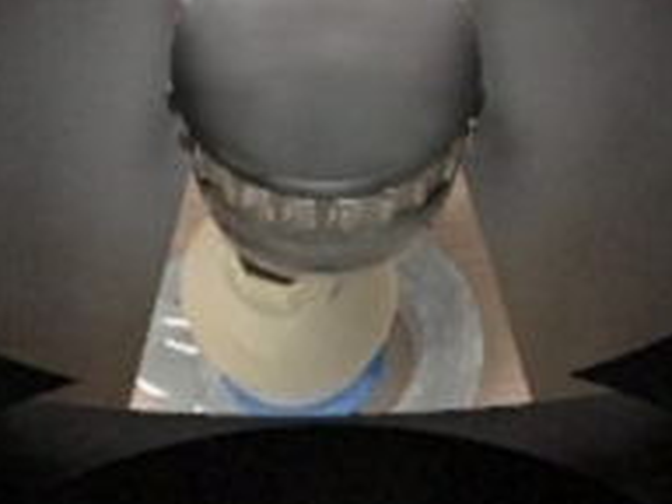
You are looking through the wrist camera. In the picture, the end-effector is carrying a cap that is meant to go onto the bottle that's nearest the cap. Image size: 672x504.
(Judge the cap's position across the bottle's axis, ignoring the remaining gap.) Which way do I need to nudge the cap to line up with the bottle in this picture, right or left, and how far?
Left, 8.6 mm

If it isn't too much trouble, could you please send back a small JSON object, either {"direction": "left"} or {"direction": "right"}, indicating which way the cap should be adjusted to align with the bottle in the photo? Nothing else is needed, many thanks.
{"direction": "left"}

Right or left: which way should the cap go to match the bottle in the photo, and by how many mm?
Left, 8.6 mm

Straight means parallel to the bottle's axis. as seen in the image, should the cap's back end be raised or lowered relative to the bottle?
it should be lowered.

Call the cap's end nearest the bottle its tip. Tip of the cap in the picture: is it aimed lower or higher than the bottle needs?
lower

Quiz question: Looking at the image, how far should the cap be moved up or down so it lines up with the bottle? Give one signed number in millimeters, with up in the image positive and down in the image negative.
+9.8 mm
